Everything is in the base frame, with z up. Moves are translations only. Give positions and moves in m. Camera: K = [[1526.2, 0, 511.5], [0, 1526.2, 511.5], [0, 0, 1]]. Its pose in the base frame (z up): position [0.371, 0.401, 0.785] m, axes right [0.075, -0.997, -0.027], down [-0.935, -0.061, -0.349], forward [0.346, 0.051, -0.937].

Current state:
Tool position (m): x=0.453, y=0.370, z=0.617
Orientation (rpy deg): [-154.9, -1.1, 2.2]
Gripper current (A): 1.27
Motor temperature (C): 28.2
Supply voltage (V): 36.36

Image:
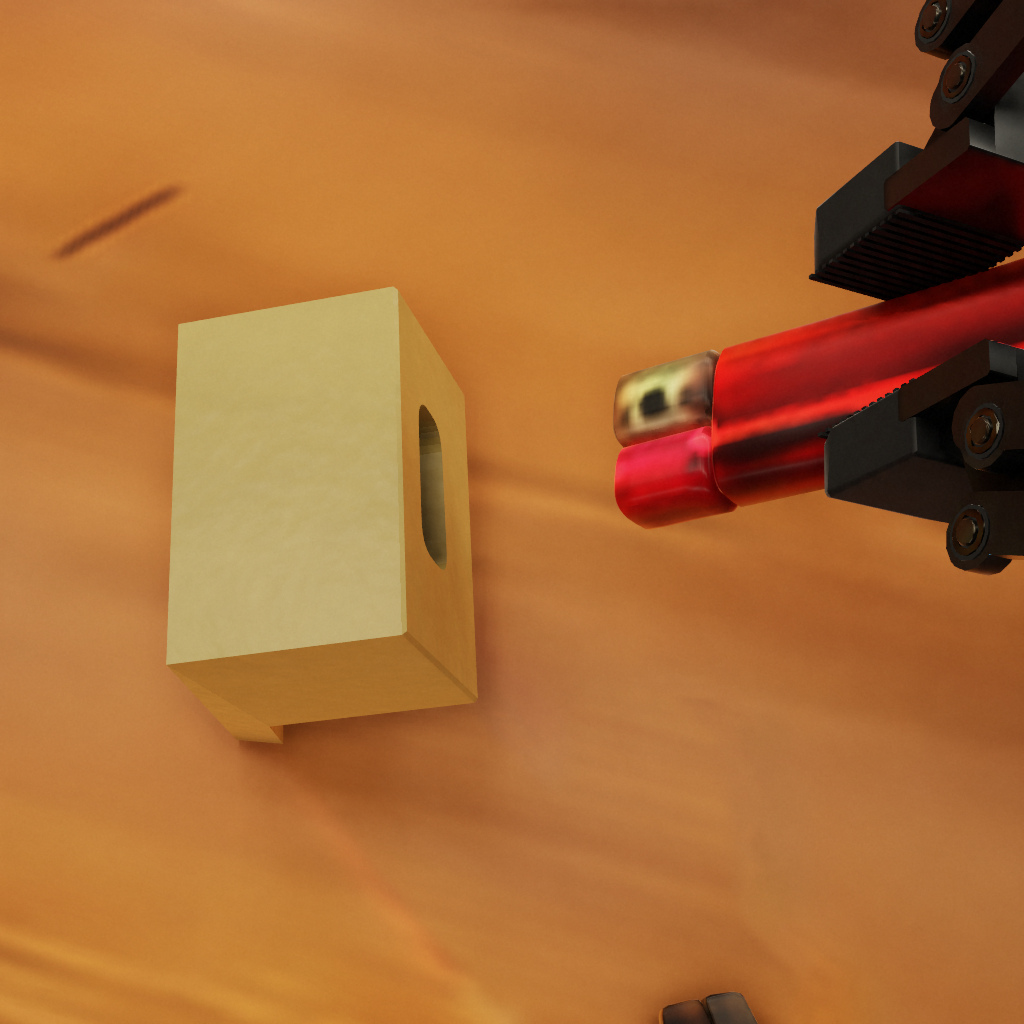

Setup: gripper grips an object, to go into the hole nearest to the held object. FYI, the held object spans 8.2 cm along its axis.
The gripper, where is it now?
x=0.453, y=0.370, z=0.617

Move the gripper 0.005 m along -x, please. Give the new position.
x=0.448, y=0.370, z=0.617

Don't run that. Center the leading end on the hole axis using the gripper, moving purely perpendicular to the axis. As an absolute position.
x=0.452, y=0.370, z=0.617
